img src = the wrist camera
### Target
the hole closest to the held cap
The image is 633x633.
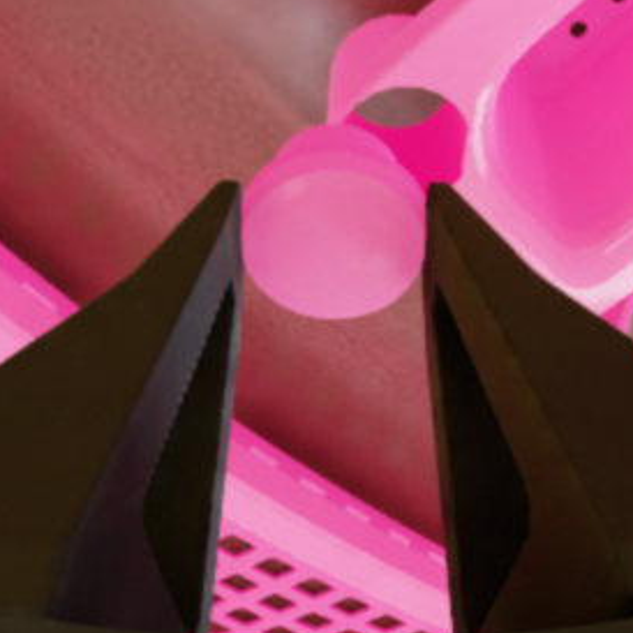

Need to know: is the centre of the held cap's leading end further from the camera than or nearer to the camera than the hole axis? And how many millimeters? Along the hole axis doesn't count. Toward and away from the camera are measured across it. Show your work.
Leading end at [335, 181], hole at [404, 148]
Gap along the axis ≈ 6.9 mm
Pushed straight in, it lands at [336, 161]
Its miss has a component of 11.2 px further from the camera
Scale that way ≈ 4.95 px/mm
Offset = 11.2 / 4.95 = 2.3 mm
=> further, 2.3 mm
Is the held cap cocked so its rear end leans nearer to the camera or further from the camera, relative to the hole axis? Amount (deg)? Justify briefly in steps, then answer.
If it were straight, the held cap would be seen about 31° from end-on
It's seen about 30° from end-on
Its rear end leans 31 - 30 = 1° nearer to the camera, so its leading end points further from the camera
=> nearer, 1 deg
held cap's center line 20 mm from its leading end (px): [333, 249]
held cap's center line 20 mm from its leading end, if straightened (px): [331, 251]
